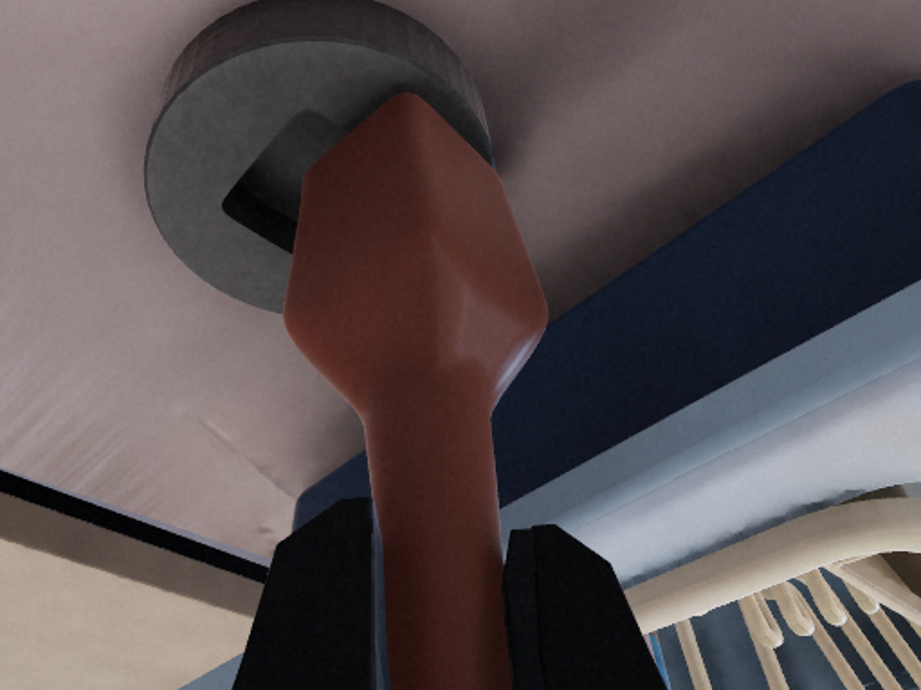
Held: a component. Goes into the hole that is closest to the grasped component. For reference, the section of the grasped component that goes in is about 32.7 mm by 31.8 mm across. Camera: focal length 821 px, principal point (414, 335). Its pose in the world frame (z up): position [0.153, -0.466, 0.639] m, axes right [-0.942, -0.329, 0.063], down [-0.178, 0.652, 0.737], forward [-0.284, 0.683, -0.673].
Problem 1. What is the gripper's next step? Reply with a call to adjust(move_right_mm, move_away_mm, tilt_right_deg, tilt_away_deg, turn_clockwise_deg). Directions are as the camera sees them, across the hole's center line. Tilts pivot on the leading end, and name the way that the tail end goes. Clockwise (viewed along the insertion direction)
adjust(-16.5, 6.7, 0, 1, -7)
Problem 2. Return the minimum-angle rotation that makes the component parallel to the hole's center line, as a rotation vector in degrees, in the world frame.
[-1, 0, 0]
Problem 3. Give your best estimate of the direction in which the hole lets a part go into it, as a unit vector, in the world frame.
[0.00, 0.00, -1.00]
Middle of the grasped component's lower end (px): (403, 182)
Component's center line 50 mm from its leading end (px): (420, 366)
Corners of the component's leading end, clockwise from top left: (290, 179), (407, 79), (513, 184), (400, 266)
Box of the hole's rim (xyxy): [211, 102, 435, 281]
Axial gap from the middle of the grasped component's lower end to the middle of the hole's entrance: 3 mm
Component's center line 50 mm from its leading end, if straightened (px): (419, 370)
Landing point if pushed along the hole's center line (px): (402, 173)
